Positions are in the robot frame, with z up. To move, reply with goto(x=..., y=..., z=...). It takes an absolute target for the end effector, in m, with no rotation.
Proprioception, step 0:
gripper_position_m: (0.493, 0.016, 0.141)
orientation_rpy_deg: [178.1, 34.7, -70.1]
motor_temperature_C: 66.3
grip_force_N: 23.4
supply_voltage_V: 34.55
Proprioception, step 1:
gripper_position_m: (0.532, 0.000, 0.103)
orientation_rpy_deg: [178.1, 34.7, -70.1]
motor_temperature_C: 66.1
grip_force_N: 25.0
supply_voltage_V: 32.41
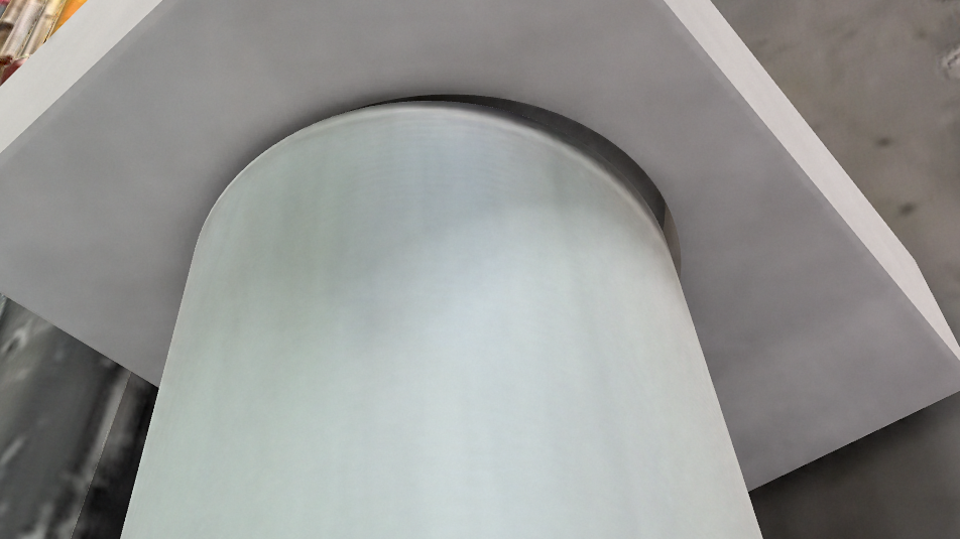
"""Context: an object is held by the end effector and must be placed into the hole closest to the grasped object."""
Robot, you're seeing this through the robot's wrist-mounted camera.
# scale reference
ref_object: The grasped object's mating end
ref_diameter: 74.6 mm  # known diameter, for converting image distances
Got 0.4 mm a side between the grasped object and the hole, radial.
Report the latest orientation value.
[178.1, 34.7, -70.1]
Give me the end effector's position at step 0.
(0.493, 0.016, 0.141)
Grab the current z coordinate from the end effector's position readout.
0.103
